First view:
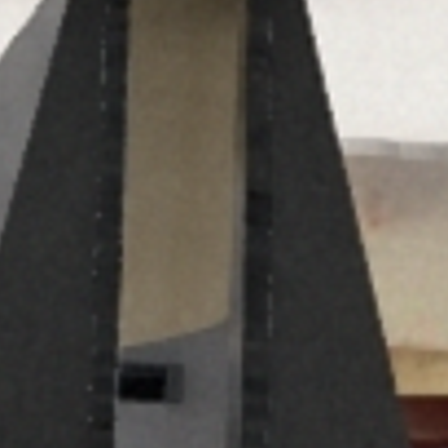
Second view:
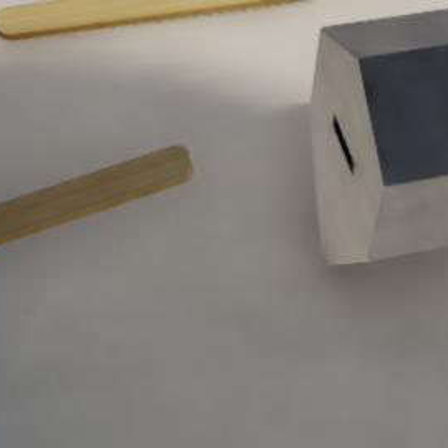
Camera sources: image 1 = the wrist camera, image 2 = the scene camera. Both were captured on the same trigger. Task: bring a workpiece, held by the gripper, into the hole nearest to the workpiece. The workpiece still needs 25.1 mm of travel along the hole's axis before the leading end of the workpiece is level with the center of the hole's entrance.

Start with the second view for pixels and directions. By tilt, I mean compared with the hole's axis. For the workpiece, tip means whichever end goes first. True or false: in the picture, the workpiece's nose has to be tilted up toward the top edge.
False

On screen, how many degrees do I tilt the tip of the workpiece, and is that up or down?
9°, down

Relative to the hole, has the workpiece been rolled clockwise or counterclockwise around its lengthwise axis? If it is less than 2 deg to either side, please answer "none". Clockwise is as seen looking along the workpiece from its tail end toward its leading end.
counterclockwise

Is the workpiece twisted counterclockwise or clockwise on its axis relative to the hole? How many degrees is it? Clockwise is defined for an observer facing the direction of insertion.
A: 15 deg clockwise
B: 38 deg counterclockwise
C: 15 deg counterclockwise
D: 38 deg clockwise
C

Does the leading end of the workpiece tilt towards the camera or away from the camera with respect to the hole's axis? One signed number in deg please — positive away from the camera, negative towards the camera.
-11

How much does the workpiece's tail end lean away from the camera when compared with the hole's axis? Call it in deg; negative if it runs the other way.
11

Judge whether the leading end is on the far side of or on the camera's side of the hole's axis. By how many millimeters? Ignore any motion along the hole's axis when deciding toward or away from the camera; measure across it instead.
far side, 3.7 mm

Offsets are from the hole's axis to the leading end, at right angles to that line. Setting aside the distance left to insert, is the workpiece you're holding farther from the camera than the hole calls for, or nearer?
Farther
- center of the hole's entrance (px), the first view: [102, 380]
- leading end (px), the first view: [160, 326]
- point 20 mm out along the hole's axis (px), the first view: [101, 360]
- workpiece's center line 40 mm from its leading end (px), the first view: [181, 55]
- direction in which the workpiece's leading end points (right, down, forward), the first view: [-0.05, 0.46, 0.89]
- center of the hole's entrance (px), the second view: [343, 144]
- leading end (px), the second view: [190, 159]
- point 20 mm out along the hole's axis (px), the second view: [226, 164]
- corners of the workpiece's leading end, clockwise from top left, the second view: [185, 142], [188, 149], [196, 177], [193, 170]
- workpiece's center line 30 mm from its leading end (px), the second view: [18, 217]
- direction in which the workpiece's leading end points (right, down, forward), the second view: [0.95, -0.32, 0.01]
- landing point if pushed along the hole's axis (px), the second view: [335, 135]
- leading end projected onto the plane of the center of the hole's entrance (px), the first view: [154, 356]

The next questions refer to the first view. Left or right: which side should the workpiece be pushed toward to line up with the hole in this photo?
left
